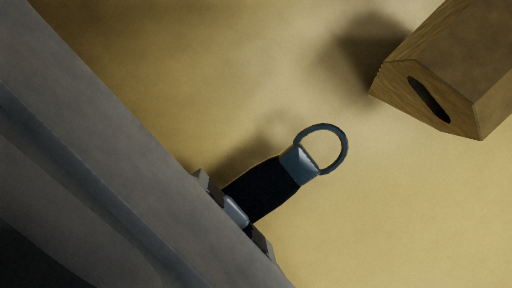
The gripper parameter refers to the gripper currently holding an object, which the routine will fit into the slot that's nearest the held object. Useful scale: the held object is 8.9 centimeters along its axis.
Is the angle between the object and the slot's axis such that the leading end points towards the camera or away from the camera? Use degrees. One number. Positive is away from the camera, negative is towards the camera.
-8
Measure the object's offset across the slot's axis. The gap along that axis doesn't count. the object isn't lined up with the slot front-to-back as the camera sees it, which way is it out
back, away from the camera
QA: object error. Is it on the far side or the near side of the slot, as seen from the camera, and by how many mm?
Far side, 11.0 mm
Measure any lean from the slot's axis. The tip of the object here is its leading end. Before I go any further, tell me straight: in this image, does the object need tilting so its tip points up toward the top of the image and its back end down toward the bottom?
Yes
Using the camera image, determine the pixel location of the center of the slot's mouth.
(428, 100)
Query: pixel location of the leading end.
(344, 132)
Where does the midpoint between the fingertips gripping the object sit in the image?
(221, 215)
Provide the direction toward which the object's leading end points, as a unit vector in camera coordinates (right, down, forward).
[0.79, -0.57, -0.23]
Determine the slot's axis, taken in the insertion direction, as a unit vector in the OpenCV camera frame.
[0.71, -0.70, -0.06]
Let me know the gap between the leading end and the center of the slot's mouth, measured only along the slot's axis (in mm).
25.9
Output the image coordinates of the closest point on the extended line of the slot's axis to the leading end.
(373, 153)
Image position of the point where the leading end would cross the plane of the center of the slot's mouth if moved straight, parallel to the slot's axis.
(394, 84)
